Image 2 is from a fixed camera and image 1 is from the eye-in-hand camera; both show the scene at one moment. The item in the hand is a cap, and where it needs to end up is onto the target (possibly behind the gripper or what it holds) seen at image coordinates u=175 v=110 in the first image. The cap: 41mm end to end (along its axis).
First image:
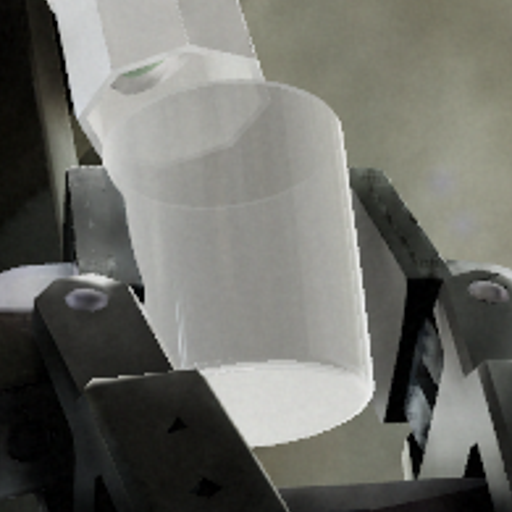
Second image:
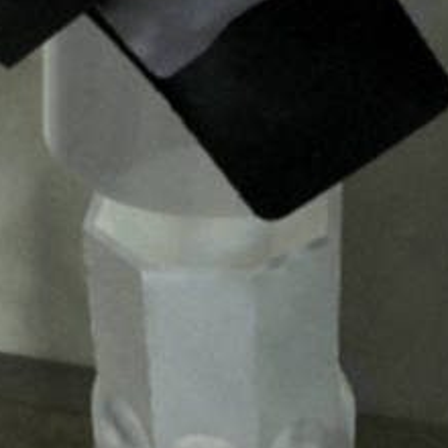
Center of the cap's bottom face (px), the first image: (222, 150)
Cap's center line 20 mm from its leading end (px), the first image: (235, 271)
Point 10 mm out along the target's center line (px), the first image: (188, 164)
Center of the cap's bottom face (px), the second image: (198, 123)
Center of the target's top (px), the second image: (211, 205)
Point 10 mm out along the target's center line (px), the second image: (208, 128)
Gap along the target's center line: 7.8 mm
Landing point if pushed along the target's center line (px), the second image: (200, 181)
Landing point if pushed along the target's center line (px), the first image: (211, 108)

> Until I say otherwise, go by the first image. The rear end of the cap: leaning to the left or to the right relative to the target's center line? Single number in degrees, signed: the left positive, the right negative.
+7

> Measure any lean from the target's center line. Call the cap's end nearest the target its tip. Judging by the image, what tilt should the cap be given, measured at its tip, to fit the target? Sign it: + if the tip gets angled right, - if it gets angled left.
-7°

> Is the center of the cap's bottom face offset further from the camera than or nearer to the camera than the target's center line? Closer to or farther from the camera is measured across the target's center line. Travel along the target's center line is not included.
Further

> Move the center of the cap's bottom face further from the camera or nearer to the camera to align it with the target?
Nearer

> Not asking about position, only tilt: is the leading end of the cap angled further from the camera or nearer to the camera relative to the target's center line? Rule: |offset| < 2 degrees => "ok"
ok

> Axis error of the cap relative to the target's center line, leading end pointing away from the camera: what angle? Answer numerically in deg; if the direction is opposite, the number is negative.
-1

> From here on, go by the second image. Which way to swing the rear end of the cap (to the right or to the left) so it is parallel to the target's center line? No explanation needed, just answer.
Left
